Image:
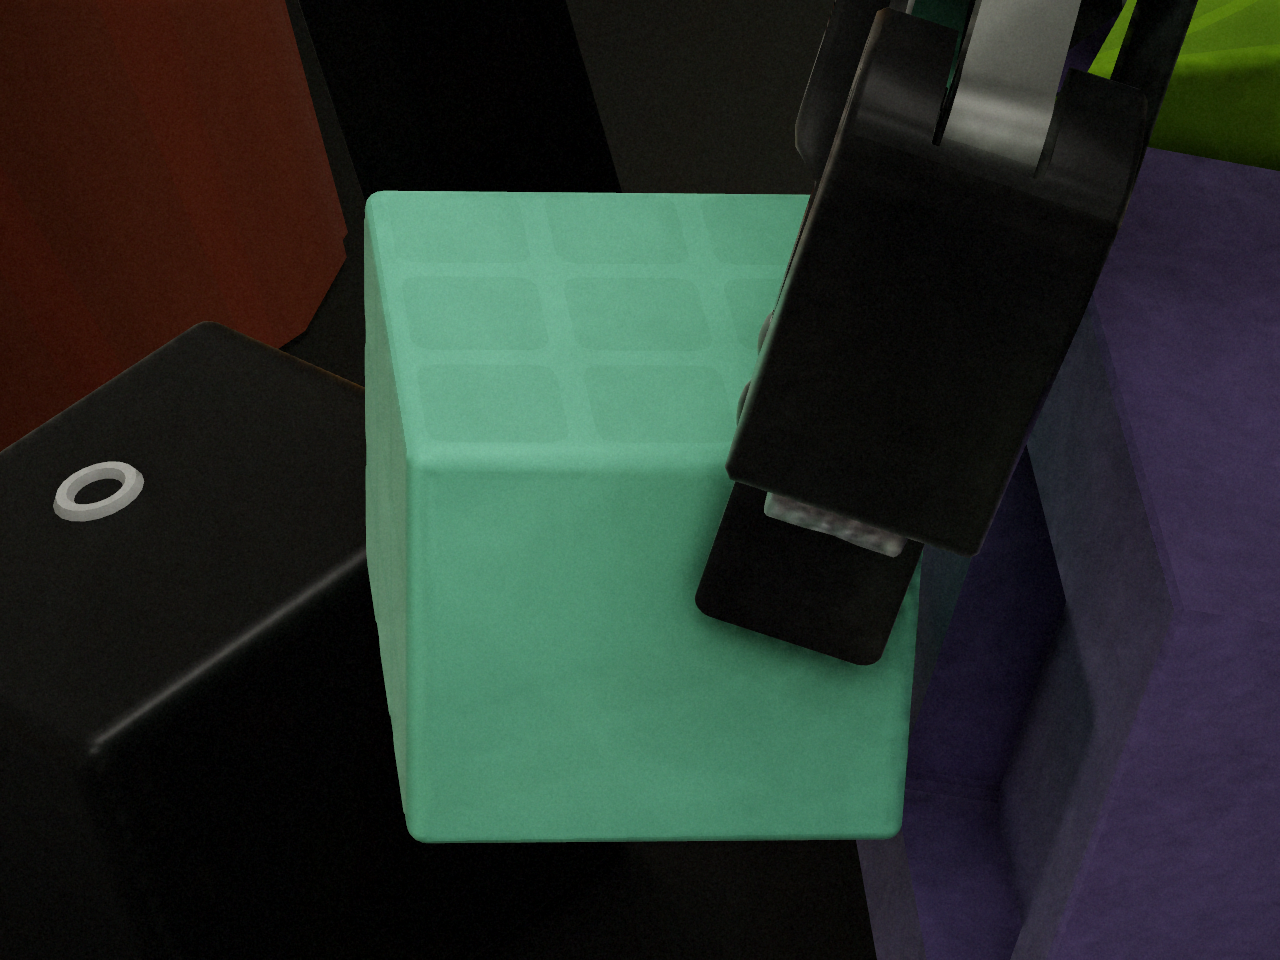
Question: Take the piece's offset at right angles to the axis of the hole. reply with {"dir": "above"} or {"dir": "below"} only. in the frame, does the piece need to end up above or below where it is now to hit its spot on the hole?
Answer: {"dir": "below"}
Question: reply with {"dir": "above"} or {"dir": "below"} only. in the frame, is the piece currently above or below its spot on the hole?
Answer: {"dir": "above"}
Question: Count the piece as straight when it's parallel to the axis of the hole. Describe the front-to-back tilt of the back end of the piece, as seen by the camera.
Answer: Leaning away from the camera
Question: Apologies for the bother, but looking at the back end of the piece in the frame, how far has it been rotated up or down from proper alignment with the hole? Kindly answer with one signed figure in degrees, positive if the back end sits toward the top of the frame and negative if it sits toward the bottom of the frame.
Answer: -12°
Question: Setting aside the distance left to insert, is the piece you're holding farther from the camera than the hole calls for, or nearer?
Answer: Farther
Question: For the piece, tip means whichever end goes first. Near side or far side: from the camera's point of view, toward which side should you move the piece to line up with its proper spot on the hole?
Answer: Near side
